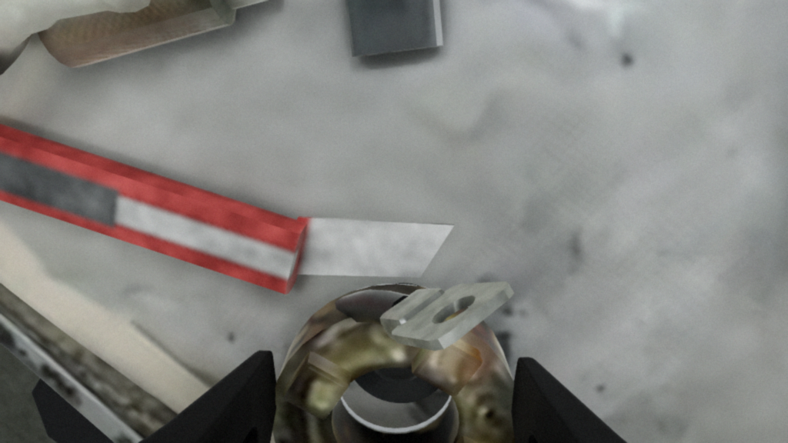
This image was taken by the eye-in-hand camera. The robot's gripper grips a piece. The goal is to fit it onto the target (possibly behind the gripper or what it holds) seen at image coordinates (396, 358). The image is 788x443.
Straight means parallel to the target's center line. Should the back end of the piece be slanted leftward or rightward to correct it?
It should be slanted leftward.
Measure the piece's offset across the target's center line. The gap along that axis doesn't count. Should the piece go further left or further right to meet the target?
left
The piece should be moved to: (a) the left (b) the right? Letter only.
a
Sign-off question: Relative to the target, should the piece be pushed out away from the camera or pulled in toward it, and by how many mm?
In toward the camera, 4.0 mm
